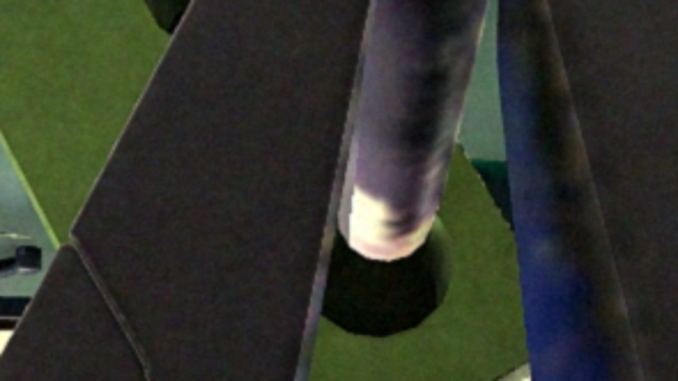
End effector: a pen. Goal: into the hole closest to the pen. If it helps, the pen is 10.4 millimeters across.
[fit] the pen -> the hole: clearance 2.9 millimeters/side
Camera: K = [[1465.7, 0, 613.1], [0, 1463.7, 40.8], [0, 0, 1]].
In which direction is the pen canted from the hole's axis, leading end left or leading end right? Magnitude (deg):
0°
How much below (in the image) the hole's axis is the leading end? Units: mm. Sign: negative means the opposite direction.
-2.6
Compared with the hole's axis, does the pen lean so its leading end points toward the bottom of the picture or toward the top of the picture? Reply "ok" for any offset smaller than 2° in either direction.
down
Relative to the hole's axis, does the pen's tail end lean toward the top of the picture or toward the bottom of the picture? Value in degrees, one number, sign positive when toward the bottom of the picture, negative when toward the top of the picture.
-6
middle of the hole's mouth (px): [378, 261]
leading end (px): [384, 219]
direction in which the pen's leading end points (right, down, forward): [-0.19, 0.45, 0.87]
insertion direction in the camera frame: [-0.19, 0.36, 0.91]
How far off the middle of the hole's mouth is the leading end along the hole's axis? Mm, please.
Unclear from nearly end-on: about 0 to 13 mm. A side view would settle it.
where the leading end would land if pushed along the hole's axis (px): [381, 238]
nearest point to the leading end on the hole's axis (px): [382, 244]
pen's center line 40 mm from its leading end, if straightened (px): [410, 92]
